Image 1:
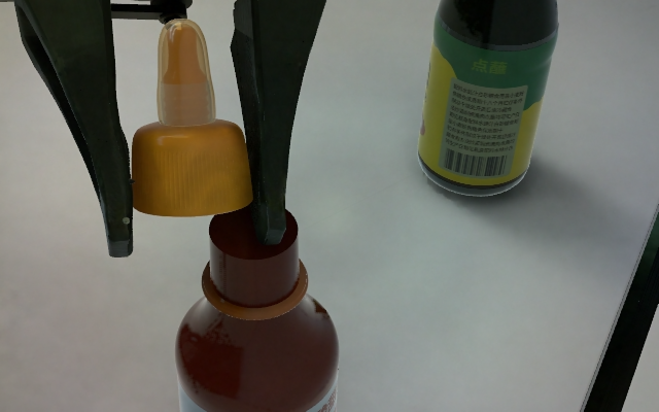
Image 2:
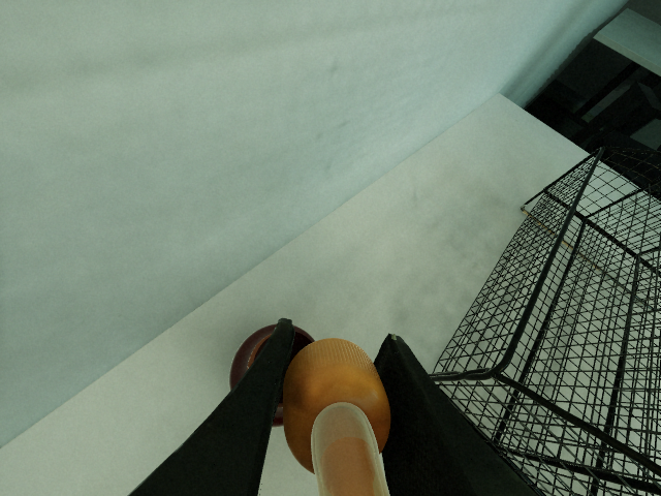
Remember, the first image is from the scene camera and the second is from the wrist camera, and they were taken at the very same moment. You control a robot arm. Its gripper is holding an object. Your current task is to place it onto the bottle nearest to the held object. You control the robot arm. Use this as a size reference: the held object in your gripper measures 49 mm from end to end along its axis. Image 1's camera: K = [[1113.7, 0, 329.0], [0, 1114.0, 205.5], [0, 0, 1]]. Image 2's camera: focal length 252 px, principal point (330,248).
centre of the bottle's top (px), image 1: (253,228)
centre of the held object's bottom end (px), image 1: (192,202)
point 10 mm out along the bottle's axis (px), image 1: (253,201)
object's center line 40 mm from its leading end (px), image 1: (185,54)
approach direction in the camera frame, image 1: [-0.04, 0.75, 0.66]
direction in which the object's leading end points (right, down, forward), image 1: [0.02, 0.97, 0.24]
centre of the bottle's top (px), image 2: (286,364)
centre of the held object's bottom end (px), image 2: (331,385)
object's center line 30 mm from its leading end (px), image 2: (345,451)
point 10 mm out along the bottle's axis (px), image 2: (289,362)
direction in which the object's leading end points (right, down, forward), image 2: [-0.11, 0.04, 0.99]
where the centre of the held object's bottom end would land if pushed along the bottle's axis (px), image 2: (326,385)
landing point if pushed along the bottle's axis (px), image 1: (194,223)
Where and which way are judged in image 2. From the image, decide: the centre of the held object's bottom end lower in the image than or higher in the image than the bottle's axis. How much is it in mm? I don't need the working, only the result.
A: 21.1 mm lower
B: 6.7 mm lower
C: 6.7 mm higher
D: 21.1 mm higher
B
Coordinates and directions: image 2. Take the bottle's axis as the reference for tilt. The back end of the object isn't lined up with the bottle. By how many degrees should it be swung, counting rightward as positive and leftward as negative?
+5.4°
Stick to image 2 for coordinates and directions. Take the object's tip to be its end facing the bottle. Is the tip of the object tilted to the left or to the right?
The tip is tilted to the right.
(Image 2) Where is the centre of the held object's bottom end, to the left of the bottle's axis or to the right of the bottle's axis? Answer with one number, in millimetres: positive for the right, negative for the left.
15.2
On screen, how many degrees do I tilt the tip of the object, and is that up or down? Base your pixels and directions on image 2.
27.1°, down
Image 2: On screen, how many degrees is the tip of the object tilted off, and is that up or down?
27.1°, up
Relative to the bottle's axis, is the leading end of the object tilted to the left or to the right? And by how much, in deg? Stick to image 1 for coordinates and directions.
right, 0.8°
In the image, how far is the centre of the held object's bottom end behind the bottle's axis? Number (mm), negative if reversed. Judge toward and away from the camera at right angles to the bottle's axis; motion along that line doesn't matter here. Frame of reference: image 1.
3.0
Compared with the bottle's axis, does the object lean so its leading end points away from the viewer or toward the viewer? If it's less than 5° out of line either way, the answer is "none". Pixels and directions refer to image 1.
toward
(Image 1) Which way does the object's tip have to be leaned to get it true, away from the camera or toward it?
Away
